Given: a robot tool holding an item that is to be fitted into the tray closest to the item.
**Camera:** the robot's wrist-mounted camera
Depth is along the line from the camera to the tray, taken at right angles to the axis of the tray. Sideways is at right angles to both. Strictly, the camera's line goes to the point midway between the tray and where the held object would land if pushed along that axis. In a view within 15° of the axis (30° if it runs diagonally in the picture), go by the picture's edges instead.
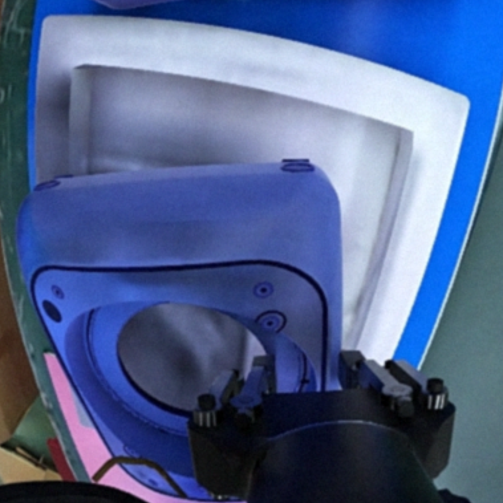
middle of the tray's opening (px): (211, 307)
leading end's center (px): (198, 348)
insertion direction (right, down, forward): [-0.02, -0.41, 0.91]
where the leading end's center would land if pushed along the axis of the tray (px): (204, 331)
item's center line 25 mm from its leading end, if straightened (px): (190, 374)
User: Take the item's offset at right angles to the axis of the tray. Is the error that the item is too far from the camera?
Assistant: Yes
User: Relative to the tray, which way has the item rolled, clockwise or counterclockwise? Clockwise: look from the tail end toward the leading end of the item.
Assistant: counterclockwise
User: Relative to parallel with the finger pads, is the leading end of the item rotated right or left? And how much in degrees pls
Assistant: 0°
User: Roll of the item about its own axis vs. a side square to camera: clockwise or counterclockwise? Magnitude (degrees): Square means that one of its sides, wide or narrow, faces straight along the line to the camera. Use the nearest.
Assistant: 20° counterclockwise
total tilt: 3°
